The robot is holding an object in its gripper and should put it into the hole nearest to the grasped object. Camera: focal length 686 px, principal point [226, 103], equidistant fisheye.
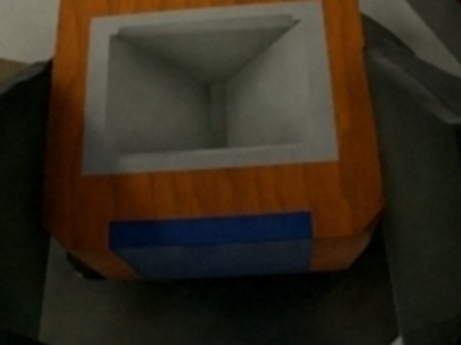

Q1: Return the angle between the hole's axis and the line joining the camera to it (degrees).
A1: 33.2
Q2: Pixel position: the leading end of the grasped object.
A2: [222, 144]
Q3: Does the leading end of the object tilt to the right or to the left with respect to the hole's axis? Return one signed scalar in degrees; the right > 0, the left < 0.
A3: -0.2
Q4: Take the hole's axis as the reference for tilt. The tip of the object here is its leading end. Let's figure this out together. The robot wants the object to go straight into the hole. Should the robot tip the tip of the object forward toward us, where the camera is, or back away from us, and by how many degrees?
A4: Forward toward us, 12.3 degrees.
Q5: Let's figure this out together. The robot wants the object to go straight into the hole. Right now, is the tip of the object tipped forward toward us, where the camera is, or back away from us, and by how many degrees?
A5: Back away from us, 12.3 degrees.
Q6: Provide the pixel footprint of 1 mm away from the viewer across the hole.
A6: 3.4
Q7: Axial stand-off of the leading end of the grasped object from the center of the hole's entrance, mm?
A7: 10.6 mm
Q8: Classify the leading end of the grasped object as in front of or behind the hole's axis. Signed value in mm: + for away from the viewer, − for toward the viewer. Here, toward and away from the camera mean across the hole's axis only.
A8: -3.6
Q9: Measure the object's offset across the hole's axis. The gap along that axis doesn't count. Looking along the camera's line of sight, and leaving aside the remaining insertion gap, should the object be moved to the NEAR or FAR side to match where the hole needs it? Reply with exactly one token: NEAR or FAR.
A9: FAR
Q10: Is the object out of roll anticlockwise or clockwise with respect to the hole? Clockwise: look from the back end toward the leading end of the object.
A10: anticlockwise
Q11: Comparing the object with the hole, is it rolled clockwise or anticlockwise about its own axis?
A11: anticlockwise
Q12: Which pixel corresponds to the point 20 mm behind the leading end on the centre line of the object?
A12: [212, 109]
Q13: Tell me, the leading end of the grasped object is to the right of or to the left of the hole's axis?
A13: right
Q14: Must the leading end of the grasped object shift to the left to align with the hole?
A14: yes
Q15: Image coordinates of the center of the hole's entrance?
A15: [204, 163]
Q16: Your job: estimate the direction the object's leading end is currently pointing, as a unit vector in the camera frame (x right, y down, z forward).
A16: [0.09, 0.41, 0.91]
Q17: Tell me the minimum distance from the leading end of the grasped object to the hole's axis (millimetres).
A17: 6.5
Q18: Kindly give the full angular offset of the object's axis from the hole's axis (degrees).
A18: 12.3
